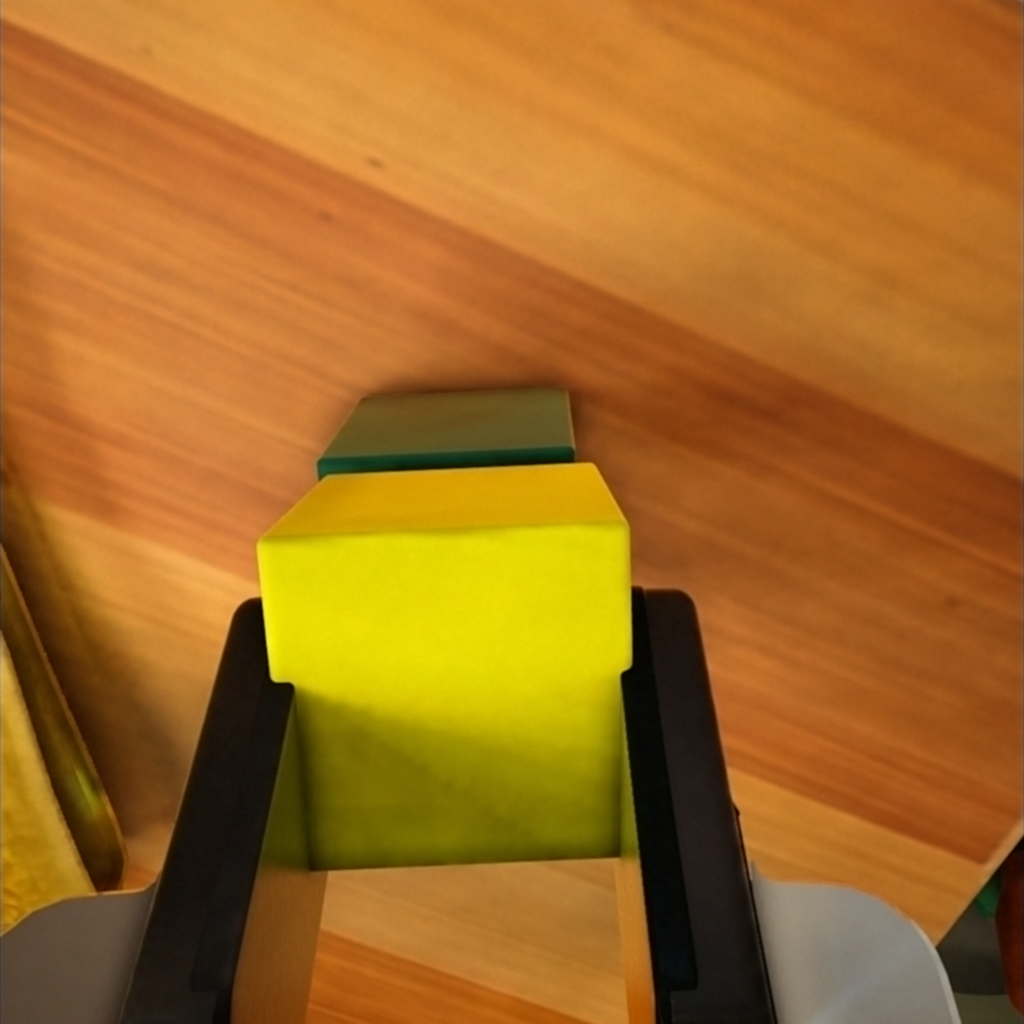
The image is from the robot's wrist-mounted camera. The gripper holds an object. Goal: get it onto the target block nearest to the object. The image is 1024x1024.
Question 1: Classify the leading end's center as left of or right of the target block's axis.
Right
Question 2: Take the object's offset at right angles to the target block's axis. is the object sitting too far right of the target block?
yes
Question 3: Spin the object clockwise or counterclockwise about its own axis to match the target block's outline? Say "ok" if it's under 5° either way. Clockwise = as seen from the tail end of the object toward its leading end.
ok
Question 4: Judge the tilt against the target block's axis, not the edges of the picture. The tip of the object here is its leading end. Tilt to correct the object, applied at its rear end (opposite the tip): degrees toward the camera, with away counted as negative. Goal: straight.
-9°
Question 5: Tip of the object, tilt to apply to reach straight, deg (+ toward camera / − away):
9°
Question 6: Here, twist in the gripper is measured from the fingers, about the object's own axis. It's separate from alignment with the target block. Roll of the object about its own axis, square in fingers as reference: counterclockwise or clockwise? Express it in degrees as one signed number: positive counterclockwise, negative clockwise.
1
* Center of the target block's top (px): (454,573)
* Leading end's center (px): (467,598)
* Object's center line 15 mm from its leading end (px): (461,645)
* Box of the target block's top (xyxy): [312, 447, 584, 687]
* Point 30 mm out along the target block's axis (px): (425,718)
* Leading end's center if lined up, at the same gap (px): (449,596)
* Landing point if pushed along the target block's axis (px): (470,575)
